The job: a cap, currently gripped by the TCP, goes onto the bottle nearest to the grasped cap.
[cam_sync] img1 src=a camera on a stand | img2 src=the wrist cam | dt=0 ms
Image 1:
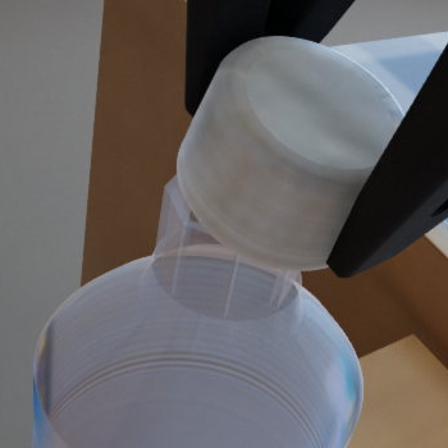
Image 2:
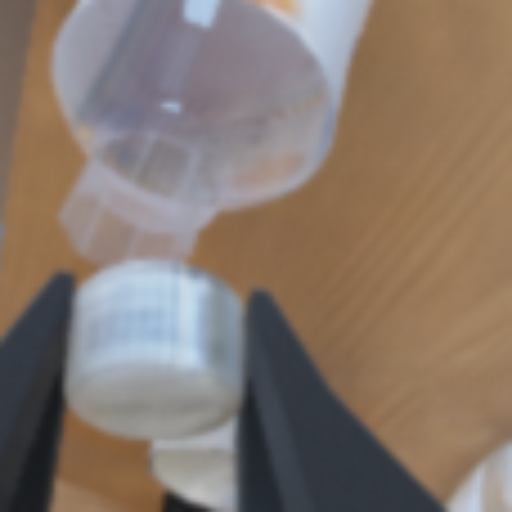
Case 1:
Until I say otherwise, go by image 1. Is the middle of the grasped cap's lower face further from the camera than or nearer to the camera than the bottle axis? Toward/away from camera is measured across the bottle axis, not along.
Nearer
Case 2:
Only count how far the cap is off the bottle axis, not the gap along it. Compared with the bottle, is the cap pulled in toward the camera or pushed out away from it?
Pulled in
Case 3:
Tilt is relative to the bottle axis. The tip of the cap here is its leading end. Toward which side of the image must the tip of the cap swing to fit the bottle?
Right
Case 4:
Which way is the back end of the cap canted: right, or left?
It's canted right.
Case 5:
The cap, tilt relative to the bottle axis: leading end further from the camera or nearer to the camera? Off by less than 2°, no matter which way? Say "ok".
Further
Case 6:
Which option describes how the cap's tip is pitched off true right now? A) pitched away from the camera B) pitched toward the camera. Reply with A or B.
A
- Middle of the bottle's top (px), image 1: [241, 198]
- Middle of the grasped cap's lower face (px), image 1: [270, 197]
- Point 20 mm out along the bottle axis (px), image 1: [264, 92]
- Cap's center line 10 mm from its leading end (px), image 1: [296, 153]
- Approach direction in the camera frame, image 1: [-0.28, 0.74, 0.61]
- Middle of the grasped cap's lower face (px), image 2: [157, 305]
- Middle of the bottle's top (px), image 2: [122, 237]
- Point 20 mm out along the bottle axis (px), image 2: [83, 329]
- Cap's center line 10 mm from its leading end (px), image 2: [155, 355]
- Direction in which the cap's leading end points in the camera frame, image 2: [-0.01, -0.82, 0.57]
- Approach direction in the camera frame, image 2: [0.24, -0.78, 0.58]
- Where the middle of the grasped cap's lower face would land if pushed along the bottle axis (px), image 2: [171, 267]
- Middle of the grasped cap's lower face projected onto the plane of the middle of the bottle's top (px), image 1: [260, 240]
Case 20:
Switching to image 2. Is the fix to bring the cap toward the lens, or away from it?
Toward the lens, 3.0 mm.
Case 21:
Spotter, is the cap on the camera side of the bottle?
No
